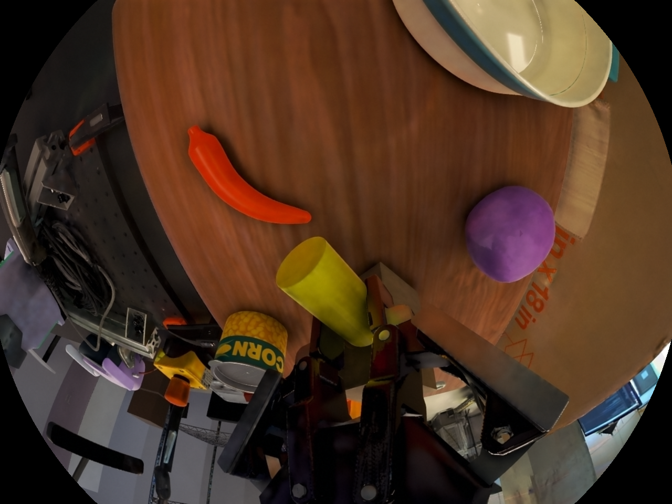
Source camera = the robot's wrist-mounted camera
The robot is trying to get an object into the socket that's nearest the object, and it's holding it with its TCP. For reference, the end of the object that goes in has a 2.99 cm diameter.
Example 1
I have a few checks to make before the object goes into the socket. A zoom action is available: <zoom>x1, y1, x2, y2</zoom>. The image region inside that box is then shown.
<zoom>240, 210, 460, 430</zoom>
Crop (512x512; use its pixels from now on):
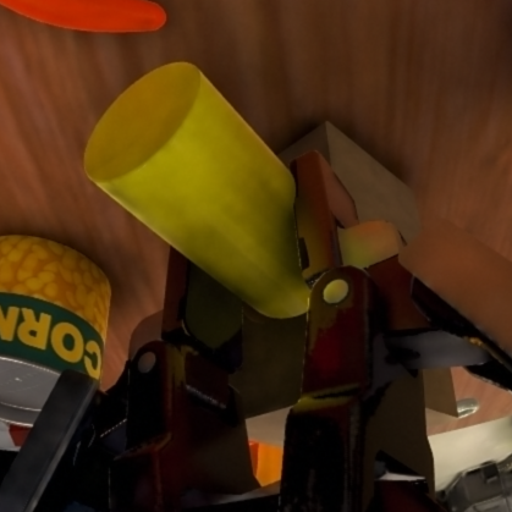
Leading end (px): (294,265)
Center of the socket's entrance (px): (277,270)
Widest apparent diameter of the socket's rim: 111 px
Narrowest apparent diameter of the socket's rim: 69 px
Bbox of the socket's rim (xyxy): [238, 220, 320, 323]
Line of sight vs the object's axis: 42°
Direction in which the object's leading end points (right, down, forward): [0.58, 0.64, 0.50]
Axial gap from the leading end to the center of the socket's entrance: 5.4 mm
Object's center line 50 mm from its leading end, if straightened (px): (133,170)
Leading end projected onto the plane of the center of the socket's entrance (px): (308,273)
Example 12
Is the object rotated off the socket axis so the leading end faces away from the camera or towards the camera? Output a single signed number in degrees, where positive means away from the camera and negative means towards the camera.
9
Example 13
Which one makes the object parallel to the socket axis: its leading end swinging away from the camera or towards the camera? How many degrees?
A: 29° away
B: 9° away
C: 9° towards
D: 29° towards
C
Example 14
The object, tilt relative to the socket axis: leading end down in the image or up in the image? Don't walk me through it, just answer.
Down
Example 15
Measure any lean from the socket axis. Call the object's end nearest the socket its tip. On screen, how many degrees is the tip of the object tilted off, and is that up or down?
8°, down
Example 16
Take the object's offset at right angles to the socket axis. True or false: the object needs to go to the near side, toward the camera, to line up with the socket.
False
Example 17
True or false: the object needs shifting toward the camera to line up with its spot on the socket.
False
